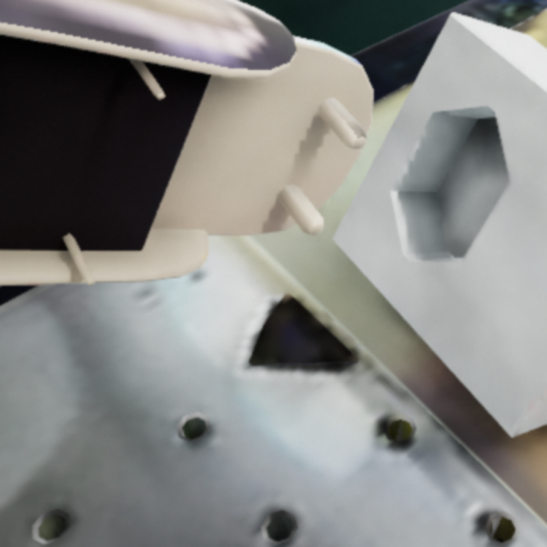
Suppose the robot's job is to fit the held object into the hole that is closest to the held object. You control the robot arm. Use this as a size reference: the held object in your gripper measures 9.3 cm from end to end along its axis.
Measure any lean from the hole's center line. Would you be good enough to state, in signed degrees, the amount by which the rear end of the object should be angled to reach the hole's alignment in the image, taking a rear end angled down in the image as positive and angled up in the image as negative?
+2.3°
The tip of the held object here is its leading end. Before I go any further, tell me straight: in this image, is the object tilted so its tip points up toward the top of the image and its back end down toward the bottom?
No
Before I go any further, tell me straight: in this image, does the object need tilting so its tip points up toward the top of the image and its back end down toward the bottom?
Yes
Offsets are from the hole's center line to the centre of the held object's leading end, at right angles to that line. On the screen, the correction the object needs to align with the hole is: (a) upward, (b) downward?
(b) downward
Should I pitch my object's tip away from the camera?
Yes.
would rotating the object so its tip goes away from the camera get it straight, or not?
yes
